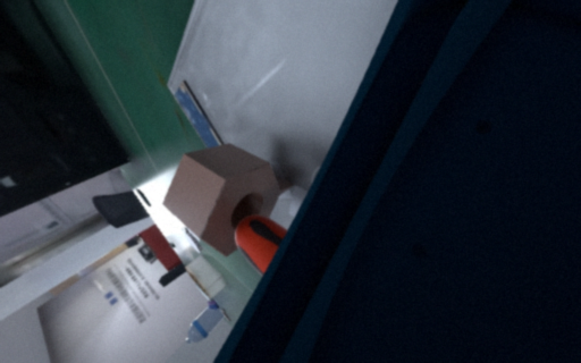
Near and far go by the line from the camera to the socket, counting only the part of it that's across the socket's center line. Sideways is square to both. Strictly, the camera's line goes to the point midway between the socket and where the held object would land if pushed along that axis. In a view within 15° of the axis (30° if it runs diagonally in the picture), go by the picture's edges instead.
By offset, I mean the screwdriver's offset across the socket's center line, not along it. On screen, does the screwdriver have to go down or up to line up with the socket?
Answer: Up

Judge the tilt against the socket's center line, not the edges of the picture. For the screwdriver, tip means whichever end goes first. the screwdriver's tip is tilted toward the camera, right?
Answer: no

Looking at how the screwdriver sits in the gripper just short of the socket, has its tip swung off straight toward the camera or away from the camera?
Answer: Its tip has swung 5.3° away from the camera.

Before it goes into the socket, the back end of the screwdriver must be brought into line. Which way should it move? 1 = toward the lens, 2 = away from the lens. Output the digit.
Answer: 2

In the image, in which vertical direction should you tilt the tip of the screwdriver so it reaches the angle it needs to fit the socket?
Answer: Down

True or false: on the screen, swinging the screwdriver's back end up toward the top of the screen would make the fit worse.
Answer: False

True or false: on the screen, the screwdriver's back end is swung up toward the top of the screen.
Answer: False
